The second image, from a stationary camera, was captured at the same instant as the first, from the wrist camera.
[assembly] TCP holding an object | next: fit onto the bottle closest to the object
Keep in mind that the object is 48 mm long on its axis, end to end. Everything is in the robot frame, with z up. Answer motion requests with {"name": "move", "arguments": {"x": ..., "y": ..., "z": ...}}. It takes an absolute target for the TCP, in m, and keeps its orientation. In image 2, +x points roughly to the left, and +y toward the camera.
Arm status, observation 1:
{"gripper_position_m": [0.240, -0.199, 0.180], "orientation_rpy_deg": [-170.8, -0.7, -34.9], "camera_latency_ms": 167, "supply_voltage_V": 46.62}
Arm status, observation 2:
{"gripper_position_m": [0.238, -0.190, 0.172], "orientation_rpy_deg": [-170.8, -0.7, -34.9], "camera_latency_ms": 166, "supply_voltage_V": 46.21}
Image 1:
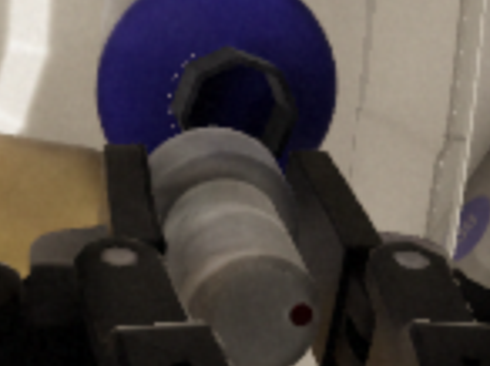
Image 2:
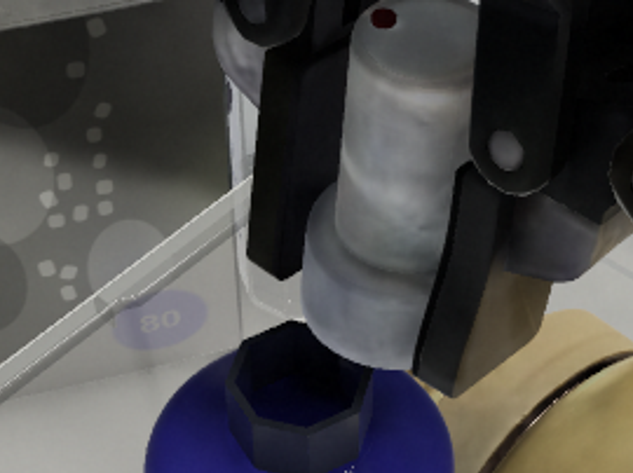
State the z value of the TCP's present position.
0.172

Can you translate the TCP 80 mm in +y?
{"name": "move", "arguments": {"x": 0.238, "y": -0.110, "z": 0.172}}

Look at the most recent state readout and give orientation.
[-170.8, -0.7, -34.9]
